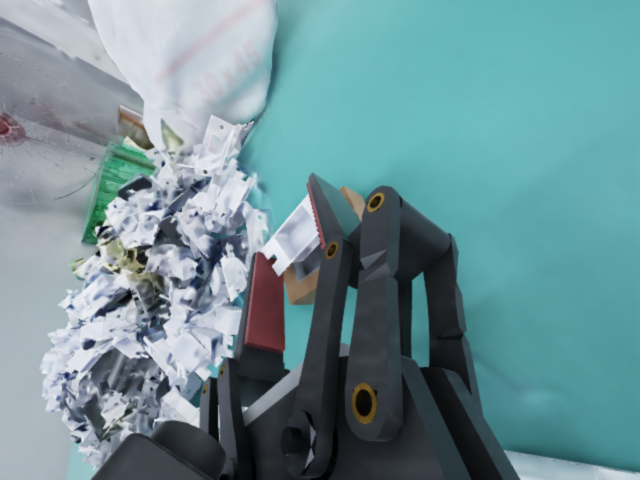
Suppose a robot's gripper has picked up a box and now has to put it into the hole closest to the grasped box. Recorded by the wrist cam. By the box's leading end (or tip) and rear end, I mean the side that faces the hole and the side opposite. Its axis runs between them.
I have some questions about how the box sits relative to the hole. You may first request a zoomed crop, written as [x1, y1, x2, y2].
[220, 160, 400, 340]
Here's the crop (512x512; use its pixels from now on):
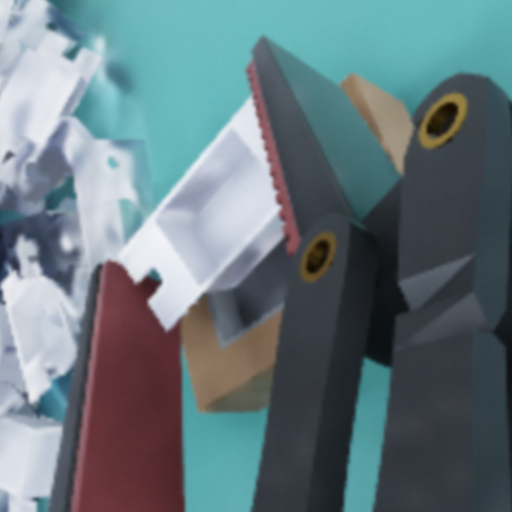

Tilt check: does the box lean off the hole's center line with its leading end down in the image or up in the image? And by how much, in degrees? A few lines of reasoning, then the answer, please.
Leading end at (250, 211)
10 mm back along its center line: (227, 209)
If it were straight, that would be at (221, 203)
The difference has a component of 4.4 px down in the image
At about 4.19 px/mm, that's 4.4 / 4.19 = 1.1 mm
Its rear end leans asin(1.1 / 10) = 6° that way, so its leading end points up in the image
=> Up, 6 degrees

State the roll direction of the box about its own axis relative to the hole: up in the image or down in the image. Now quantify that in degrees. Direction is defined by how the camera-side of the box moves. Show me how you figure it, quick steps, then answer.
Across its leading end, its midline runs from (211, 255) to (293, 165)
Matched to the hole, that would run from (205, 244) to (300, 176)
So it's rolled about 12° up in the image
=> Up, 12 degrees

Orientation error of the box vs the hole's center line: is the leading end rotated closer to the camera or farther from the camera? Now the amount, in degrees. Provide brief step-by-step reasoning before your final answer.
If it were straight, the box would be seen about 47° from end-on
It's seen about 34° from end-on
Its rear end leans 47 - 34 = 13° closer to the camera, so its leading end points farther from the camera
=> Farther, 13 degrees

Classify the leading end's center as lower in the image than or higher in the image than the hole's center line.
Higher

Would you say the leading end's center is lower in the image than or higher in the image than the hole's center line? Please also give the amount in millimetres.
Higher, 13.4 mm

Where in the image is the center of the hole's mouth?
(255, 267)

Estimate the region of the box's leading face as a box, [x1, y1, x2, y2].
[188, 133, 321, 289]

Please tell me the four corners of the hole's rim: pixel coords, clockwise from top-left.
(201, 259), (288, 190), (320, 277), (224, 342)

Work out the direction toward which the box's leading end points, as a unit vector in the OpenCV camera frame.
[0.51, 0.04, 0.86]

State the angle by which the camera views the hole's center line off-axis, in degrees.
45 degrees

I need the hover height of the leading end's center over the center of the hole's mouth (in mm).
5.8 mm

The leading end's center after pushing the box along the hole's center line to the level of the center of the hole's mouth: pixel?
(266, 216)
